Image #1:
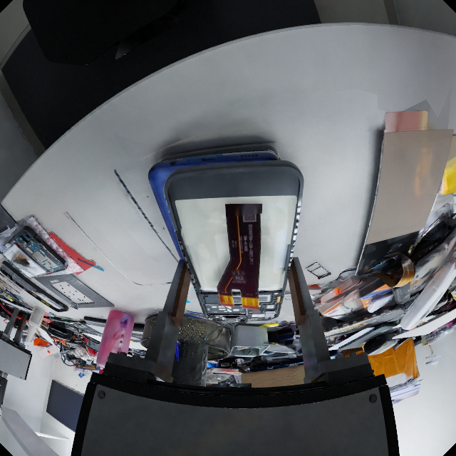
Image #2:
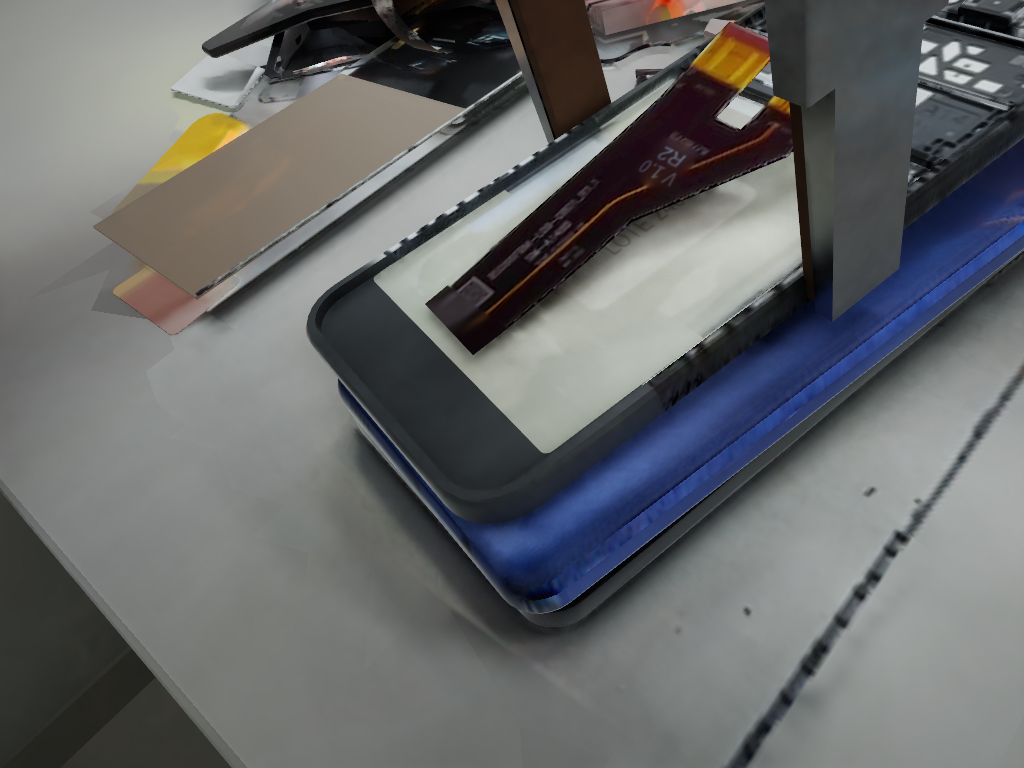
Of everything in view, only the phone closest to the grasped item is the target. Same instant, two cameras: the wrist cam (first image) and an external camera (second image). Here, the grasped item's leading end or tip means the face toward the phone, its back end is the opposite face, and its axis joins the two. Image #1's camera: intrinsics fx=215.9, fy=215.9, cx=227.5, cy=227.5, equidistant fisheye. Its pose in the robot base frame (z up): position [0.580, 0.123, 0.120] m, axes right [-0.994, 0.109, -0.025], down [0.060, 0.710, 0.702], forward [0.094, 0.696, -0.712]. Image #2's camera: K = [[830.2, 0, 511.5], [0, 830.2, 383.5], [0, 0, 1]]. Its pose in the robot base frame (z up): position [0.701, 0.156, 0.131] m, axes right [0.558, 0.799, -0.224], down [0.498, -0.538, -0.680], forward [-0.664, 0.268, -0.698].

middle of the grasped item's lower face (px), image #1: (238, 266)
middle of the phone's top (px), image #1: (226, 258)
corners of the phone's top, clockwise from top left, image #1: (143, 171), (281, 157), (270, 302), (201, 304)
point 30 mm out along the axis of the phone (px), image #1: (225, 293)
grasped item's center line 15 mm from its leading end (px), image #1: (238, 283)
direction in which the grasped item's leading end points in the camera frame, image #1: [0.05, -0.65, 0.76]
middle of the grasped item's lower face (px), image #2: (699, 201)
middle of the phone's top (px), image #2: (728, 247)
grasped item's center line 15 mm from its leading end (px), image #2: (690, 141)
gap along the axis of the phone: 0.7 cm
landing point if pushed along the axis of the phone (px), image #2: (701, 228)
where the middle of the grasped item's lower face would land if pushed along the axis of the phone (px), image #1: (238, 259)

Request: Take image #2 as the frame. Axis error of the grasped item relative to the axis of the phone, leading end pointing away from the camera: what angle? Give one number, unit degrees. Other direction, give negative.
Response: 3

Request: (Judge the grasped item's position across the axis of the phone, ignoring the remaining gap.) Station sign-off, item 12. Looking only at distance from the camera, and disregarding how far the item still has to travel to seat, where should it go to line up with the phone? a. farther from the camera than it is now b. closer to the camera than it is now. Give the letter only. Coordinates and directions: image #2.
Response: b

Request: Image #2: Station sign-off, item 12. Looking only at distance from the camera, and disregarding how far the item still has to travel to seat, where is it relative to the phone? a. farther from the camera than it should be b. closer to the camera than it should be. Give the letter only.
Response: a

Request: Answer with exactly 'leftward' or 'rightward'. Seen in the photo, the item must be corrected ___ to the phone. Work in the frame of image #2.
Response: rightward

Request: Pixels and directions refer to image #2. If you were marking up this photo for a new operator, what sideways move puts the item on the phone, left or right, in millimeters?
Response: Right, 5 mm

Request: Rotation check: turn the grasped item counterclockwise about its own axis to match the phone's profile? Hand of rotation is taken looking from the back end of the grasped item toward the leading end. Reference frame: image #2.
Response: yes

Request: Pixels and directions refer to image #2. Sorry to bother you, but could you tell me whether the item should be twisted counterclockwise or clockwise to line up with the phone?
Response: Counterclockwise

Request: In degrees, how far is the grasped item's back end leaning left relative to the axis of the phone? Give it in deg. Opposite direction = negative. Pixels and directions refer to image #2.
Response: 3

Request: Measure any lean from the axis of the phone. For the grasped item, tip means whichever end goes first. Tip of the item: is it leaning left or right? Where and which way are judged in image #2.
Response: Right.
